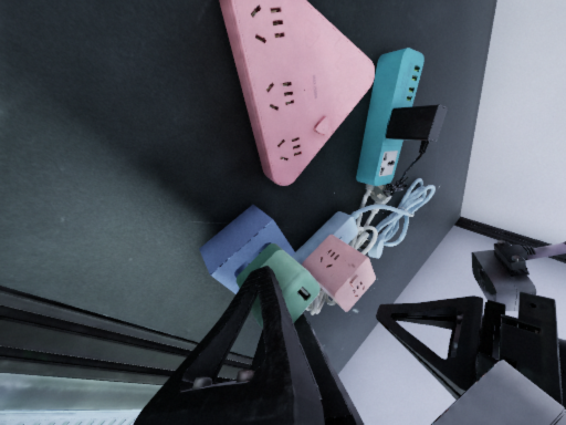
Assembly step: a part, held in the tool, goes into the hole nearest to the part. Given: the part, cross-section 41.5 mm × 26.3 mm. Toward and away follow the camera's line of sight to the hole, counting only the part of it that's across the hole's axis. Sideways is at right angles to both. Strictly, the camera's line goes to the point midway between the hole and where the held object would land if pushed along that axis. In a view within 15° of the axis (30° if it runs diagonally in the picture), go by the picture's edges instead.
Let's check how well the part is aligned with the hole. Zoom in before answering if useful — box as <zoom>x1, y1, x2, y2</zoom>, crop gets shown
<zoom>140, 160, 330, 350</zoom>
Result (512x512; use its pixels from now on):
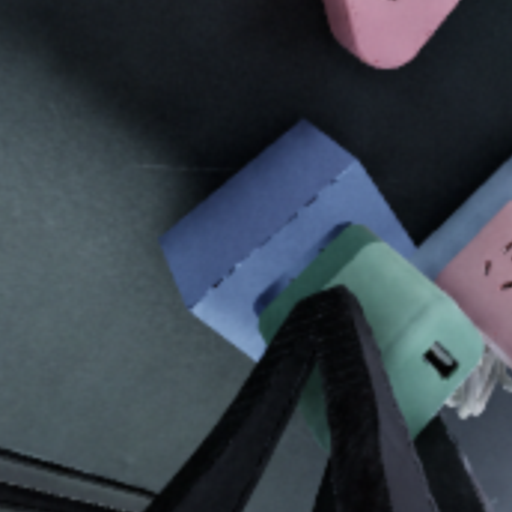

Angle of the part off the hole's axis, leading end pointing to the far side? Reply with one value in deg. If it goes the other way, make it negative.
7

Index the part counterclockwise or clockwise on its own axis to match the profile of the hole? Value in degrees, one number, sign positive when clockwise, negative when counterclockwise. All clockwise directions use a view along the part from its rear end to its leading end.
3

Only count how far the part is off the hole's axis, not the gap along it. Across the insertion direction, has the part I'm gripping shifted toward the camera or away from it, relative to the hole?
It has shifted toward the camera.

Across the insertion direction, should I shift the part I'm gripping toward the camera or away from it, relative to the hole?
I should shift it away from the camera.
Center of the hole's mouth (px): [319, 282]
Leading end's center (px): [309, 267]
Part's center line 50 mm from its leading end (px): [388, 364]
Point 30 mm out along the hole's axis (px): [361, 335]
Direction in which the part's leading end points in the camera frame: [-0.50, -0.26, 0.83]
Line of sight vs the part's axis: 37 deg
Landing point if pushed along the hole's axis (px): [291, 244]
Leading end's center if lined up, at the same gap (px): [338, 306]
